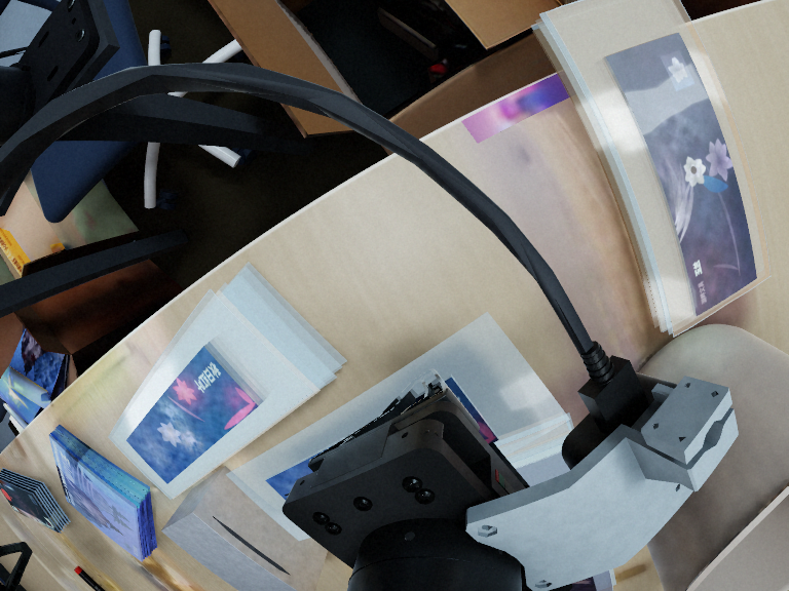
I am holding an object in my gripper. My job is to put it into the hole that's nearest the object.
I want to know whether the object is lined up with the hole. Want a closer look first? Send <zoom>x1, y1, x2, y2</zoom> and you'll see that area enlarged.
<zoom>90, 101, 580, 591</zoom>
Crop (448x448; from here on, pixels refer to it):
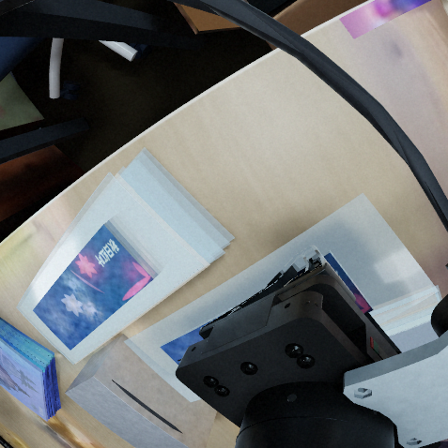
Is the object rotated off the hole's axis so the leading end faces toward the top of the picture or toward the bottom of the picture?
Up
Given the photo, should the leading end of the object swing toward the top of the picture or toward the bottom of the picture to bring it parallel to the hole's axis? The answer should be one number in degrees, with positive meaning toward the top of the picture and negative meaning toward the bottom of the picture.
-3
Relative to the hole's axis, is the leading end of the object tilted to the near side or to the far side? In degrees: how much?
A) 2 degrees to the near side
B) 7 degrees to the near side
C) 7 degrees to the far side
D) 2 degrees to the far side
A
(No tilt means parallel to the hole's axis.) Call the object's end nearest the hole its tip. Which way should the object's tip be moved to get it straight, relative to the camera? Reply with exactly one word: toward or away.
away
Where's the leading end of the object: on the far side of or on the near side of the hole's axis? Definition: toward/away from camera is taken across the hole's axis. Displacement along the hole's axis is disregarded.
Far side
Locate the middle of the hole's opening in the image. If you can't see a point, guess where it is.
[148, 408]
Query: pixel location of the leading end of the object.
[157, 374]
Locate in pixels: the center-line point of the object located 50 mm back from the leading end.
[201, 355]
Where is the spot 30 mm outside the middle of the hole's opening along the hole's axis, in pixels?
[169, 400]
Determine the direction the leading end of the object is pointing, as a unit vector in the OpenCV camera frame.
[-0.79, 0.56, 0.26]
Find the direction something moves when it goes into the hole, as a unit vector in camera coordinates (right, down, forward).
[-0.75, 0.61, 0.28]
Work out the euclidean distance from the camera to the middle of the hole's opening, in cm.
31.3 cm
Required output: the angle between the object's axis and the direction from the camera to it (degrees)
42 degrees
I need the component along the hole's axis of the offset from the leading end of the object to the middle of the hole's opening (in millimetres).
29.2 mm
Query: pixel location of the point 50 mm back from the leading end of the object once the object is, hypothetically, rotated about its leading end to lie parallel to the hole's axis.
[198, 353]
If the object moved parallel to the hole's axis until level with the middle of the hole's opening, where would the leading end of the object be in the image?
[138, 383]
